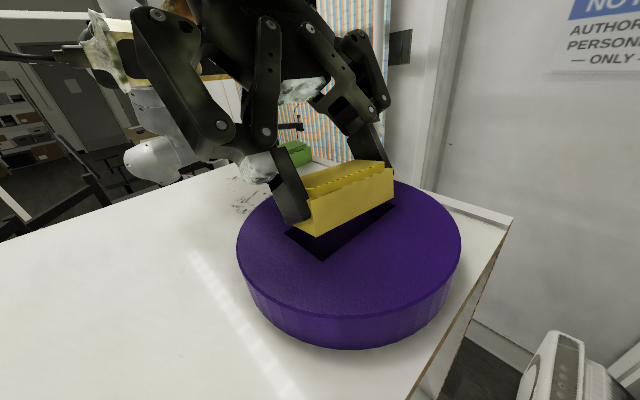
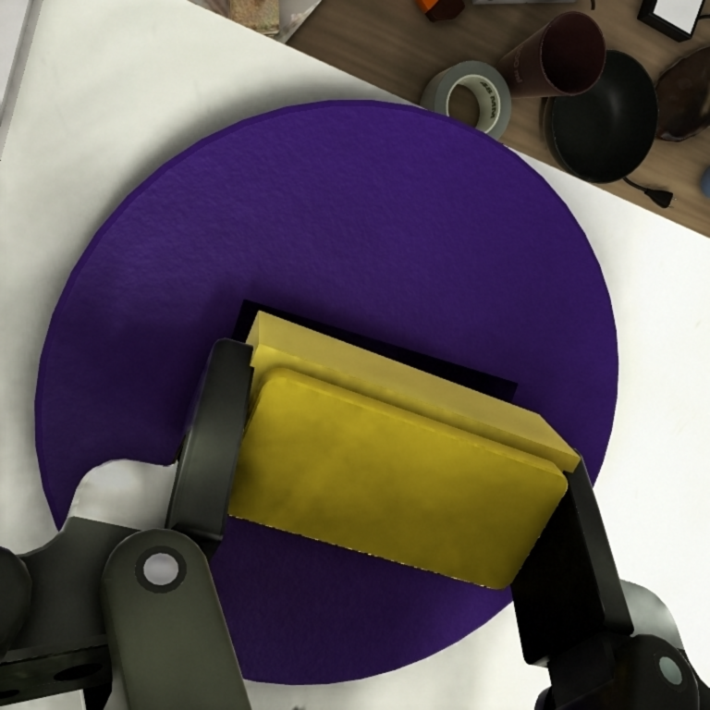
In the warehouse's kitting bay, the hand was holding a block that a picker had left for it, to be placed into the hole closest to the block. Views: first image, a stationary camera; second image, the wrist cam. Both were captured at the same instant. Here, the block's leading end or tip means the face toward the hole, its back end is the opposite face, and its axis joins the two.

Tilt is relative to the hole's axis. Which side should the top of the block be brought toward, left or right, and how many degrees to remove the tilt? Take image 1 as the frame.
Right, 3°
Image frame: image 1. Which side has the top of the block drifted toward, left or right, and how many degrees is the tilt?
Left, 3°
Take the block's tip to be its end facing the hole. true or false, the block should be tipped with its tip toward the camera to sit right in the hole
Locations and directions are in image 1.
false
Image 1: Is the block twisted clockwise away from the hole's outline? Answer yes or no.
Yes
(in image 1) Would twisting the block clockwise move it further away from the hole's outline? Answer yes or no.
Yes
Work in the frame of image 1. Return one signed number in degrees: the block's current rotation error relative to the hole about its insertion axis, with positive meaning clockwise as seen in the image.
3
